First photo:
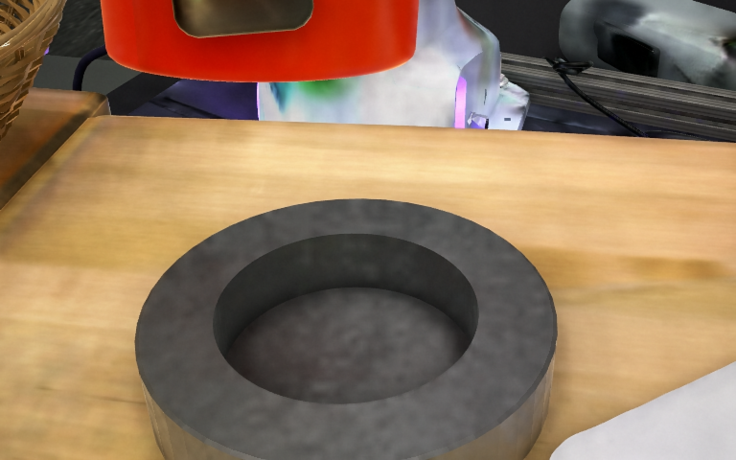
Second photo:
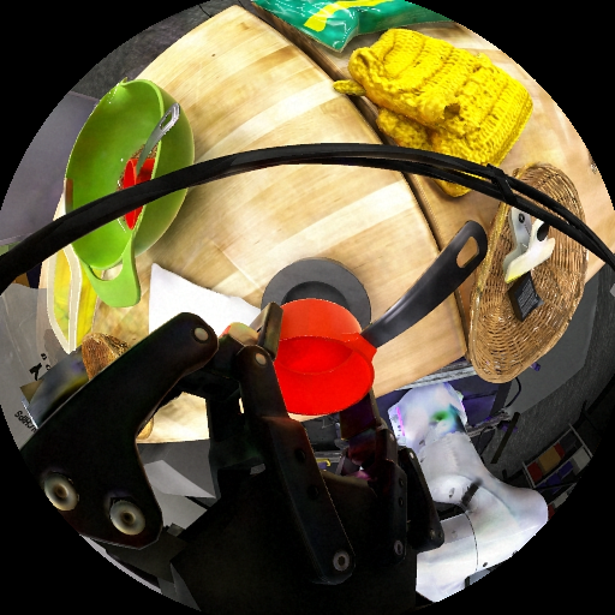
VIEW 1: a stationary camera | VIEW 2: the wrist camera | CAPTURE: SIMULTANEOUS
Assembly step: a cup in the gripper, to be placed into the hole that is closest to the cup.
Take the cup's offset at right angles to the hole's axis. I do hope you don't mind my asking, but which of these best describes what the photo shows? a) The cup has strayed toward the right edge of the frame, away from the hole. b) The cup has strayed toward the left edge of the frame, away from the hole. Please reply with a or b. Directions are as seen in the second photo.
a
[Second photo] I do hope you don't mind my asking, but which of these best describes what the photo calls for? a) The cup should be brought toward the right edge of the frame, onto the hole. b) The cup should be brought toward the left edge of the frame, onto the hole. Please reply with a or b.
b
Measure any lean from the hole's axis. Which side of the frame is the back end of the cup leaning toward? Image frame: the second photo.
Right
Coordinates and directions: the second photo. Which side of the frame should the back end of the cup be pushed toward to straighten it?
Left
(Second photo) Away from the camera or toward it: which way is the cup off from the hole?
toward
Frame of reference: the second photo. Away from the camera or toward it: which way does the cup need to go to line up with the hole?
away
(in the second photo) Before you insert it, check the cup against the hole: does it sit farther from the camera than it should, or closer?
Closer
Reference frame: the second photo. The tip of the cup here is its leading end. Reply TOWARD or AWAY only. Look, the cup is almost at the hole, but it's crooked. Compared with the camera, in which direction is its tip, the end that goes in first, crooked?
TOWARD
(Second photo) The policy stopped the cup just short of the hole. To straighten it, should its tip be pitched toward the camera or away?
Its tip should be pitched away from the camera.
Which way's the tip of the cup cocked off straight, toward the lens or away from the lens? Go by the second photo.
Toward
